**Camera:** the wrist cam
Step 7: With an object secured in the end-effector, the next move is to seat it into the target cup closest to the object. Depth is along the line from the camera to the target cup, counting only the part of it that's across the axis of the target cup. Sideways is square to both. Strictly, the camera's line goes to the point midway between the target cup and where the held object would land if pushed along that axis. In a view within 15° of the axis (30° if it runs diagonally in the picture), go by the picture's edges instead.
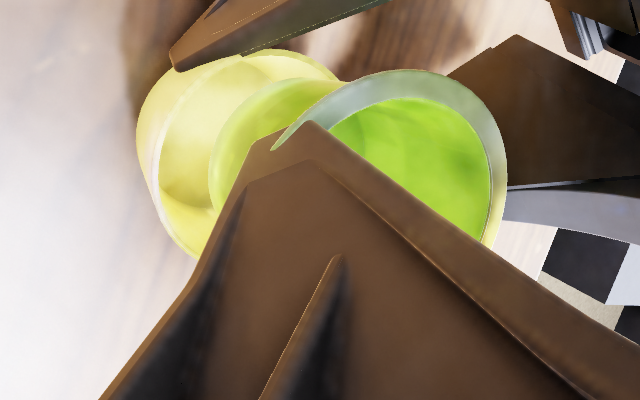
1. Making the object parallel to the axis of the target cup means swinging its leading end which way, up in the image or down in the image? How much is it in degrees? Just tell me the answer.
down, 2.5°
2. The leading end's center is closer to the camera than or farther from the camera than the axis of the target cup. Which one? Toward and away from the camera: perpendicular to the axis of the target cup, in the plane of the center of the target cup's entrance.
farther
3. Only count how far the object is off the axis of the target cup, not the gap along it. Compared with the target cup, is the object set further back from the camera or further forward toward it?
Further back
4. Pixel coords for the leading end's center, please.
(292, 165)
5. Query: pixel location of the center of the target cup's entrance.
(265, 166)
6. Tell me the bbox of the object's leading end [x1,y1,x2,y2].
[206, 76, 367, 247]
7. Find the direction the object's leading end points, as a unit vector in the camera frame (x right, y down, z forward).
[-0.50, -0.37, 0.78]
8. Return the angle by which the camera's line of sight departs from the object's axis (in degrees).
34.6°
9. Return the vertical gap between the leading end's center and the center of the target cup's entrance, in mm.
6.9 mm
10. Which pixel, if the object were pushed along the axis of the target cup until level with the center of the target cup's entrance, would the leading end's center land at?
(277, 156)
